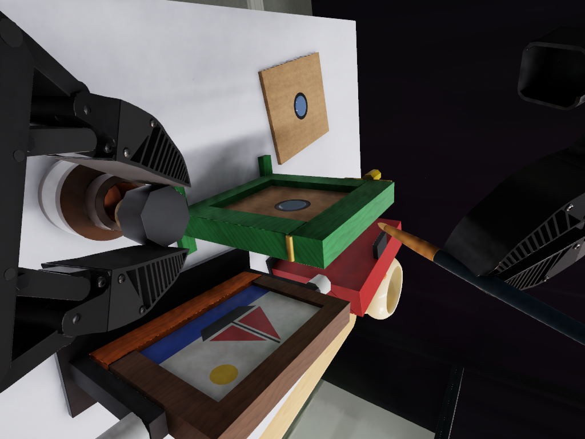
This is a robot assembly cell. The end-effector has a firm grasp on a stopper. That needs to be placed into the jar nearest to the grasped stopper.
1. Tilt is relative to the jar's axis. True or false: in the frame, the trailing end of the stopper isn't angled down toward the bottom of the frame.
True

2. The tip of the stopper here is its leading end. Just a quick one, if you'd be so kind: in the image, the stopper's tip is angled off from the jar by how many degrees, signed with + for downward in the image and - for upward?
+5.8°

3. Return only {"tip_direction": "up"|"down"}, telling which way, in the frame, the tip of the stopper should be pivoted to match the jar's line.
{"tip_direction": "up"}

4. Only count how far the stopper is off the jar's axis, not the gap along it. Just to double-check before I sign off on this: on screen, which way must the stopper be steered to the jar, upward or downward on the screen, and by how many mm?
Upward, 5.7 mm

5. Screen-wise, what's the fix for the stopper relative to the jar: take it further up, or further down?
Take it further up on the screen.

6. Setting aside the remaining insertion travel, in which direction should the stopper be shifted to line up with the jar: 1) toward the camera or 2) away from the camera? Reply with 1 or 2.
2

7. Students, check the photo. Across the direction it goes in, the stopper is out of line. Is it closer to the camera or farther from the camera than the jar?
Closer

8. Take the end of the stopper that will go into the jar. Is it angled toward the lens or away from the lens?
Toward the lens

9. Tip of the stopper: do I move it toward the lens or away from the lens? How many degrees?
Away from the lens, 4.6°
